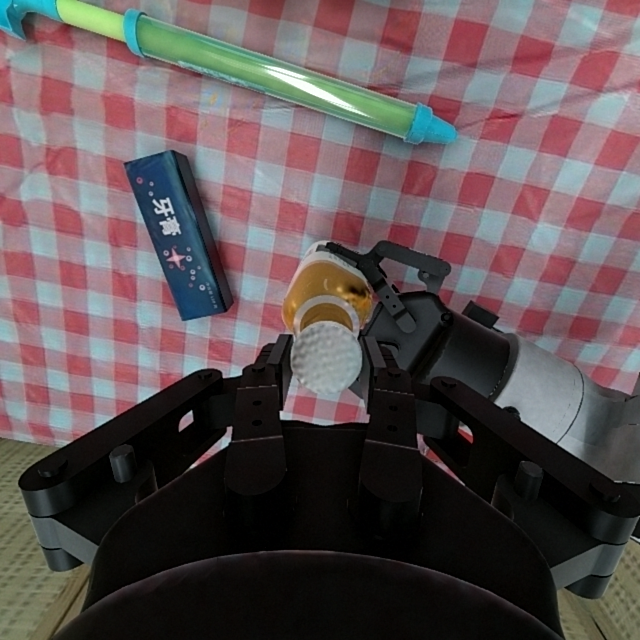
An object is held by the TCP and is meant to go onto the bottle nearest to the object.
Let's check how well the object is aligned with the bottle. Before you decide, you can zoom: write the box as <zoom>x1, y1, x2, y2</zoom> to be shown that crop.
<zoom>260, 280, 380, 400</zoom>
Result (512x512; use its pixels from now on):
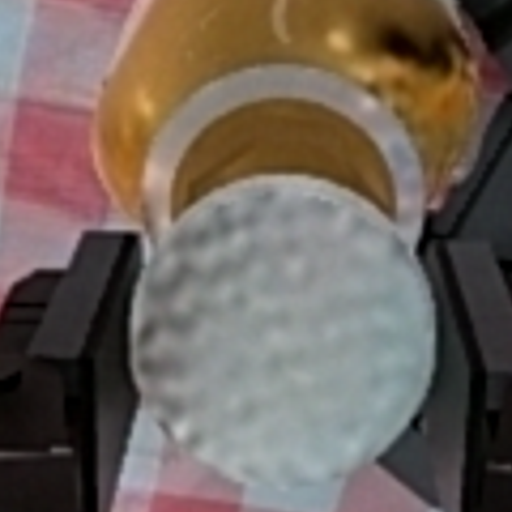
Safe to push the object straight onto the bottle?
No. Tilt the object's rear end 18 deg further from the camera, pivoting on its leading end. Then push it straight on.
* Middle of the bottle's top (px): (282, 234)
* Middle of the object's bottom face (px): (282, 318)
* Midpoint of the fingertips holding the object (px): (283, 330)
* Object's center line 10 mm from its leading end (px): (282, 333)
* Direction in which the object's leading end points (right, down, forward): [0.03, -0.06, 1.00]
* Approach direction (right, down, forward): [0.02, -0.37, 0.93]
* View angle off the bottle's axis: 24 deg
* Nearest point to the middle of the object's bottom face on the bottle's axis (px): (280, 316)
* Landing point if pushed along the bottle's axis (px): (283, 236)
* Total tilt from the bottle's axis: 18 deg
